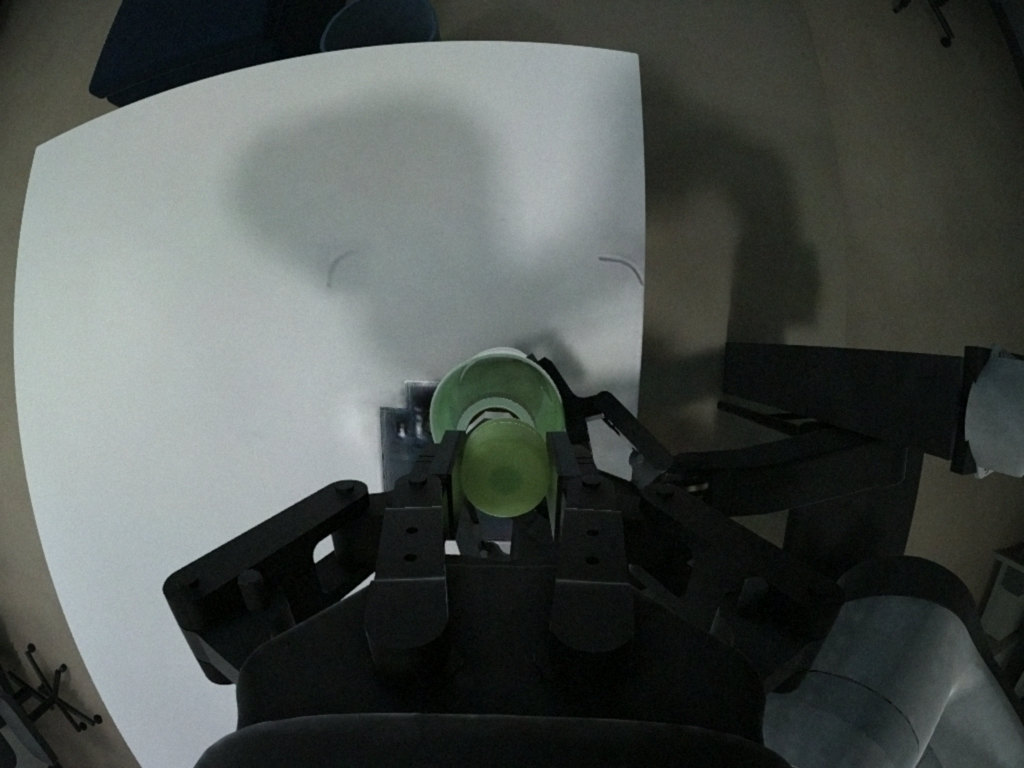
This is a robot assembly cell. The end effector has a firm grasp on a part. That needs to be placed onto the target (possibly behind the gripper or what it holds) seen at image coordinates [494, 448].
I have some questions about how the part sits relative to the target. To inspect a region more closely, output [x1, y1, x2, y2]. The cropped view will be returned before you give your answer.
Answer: [450, 410, 590, 550]
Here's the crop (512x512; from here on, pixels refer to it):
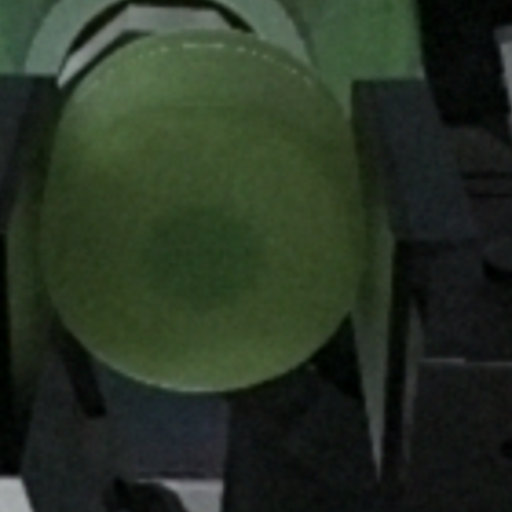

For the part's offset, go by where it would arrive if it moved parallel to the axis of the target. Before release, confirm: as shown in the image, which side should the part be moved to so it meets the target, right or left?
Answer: Left

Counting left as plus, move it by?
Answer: 4.0 mm

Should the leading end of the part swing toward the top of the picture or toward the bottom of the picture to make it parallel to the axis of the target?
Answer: Down

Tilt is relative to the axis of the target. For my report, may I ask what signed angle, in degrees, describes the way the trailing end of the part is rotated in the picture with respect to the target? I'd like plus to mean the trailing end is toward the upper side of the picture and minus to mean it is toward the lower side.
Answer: -10°

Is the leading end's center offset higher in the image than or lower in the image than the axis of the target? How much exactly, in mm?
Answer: 0.5 mm lower

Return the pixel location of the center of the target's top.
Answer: [164, 141]

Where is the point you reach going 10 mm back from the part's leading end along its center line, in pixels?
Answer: [203, 217]

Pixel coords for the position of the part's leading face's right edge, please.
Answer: [357, 169]

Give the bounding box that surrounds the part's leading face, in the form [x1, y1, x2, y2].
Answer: [53, 27, 356, 301]

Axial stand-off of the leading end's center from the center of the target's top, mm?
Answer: Can't tell exactly when looking along the axis: probably 0 to 16 mm. A look from the side would settle it.

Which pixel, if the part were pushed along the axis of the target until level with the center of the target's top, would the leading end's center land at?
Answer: [204, 146]

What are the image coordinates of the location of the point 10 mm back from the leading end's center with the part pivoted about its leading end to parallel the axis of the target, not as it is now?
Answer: [204, 198]

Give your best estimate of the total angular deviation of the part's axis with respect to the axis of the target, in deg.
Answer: 10
